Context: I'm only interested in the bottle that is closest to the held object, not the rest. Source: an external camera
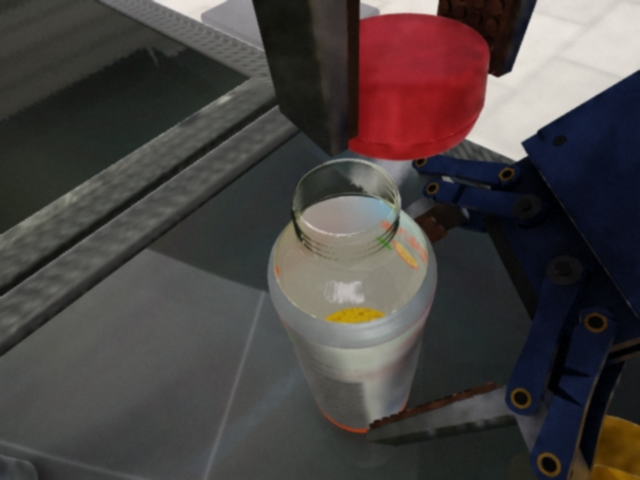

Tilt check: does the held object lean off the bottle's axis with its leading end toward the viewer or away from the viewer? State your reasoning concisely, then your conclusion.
If it were straight, the held object would be seen about 53° from end-on
It's seen about 57° from end-on
Its tail end leans 57 - 53 = 4° away from the viewer, so its leading end points toward the viewer
Final answer: Toward

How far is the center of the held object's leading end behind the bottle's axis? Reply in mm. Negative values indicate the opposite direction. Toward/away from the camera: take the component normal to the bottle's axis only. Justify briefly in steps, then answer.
Leading end at [396, 116], bottle at [344, 195]
Gap along the axis ≈ 18.5 mm
Pushed straight on, it lands at [393, 170]
Its miss has a component of 23.4 px away from the viewer
Scale that way ≈ 2.54 px/mm
Offset = 23.4 / 2.54 = 9.2 mm
Final answer: +9.2
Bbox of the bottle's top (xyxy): [291, 158, 397, 237]
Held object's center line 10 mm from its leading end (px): [399, 78]
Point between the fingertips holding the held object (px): [398, 87]
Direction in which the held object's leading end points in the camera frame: [0.07, 0.64, 0.76]
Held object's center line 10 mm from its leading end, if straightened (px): [398, 80]
